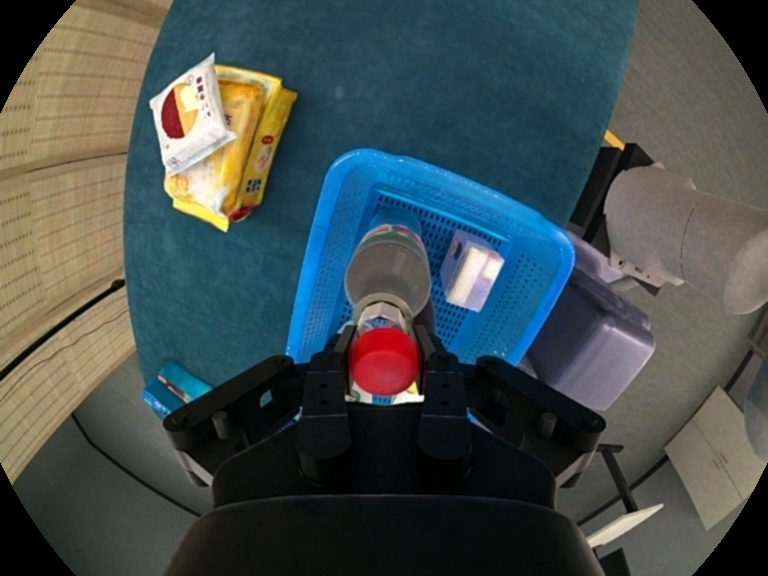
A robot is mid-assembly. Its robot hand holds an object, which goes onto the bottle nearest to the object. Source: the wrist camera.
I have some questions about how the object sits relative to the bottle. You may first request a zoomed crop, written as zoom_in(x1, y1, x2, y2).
zoom_in(340, 290, 450, 400)
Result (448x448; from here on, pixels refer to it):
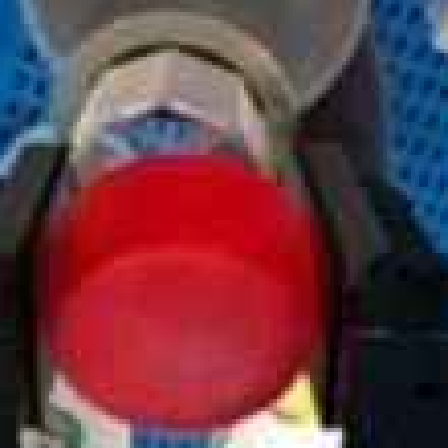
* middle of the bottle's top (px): (163, 183)
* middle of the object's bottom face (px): (181, 259)
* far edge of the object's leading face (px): (168, 353)
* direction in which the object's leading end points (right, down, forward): [0.00, -0.43, 0.90]

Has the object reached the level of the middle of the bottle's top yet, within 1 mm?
no
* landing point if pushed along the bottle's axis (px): (187, 206)

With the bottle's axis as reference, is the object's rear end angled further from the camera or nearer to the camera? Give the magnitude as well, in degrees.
0°

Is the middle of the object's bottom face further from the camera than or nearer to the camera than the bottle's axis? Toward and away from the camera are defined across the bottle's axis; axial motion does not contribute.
further

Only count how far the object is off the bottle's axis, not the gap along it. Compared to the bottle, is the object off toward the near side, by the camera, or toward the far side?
Toward the far side, 3.0 mm.
